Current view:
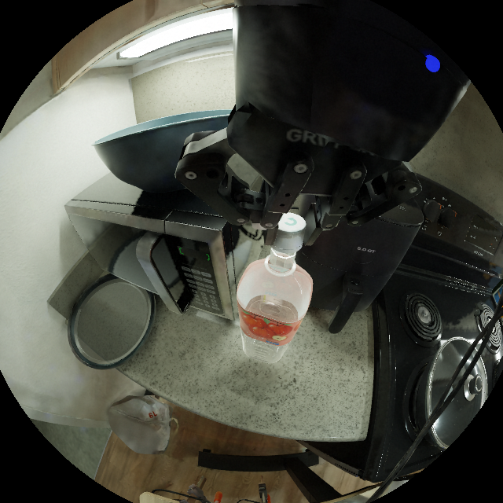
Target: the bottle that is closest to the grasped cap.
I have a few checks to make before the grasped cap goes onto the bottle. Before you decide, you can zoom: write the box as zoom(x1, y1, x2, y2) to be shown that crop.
zoom(250, 190, 350, 290)
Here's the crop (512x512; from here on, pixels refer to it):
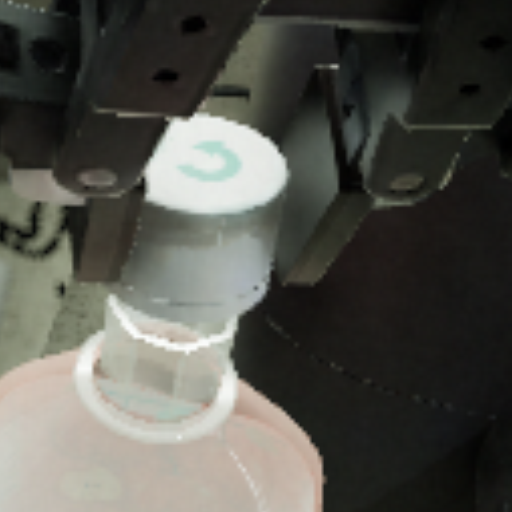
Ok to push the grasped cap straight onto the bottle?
Yes. It's lined up and straight, so push it straight on.
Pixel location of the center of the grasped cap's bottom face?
(182, 265)
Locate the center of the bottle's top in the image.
(176, 302)
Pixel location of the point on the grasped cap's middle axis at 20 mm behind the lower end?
(195, 173)
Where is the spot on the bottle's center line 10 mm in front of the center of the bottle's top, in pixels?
(183, 261)
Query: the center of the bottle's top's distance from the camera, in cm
18.1 cm
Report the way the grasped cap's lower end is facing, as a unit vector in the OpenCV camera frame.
[0.00, 0.72, 0.69]
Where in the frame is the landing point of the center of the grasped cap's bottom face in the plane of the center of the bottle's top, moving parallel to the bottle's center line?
(175, 303)
